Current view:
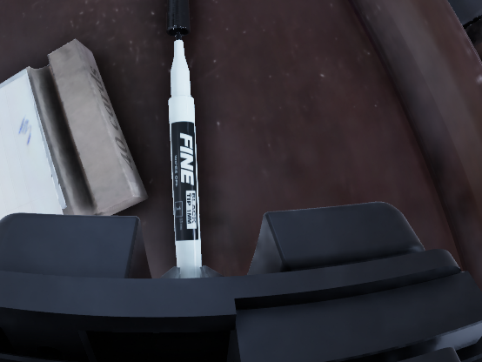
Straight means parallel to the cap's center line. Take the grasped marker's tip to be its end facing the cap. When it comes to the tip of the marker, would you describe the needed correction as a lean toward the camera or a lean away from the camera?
Toward
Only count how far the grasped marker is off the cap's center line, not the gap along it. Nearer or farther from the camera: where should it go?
farther
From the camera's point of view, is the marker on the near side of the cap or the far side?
The near side.
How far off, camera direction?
1.9 mm too close to the camera.
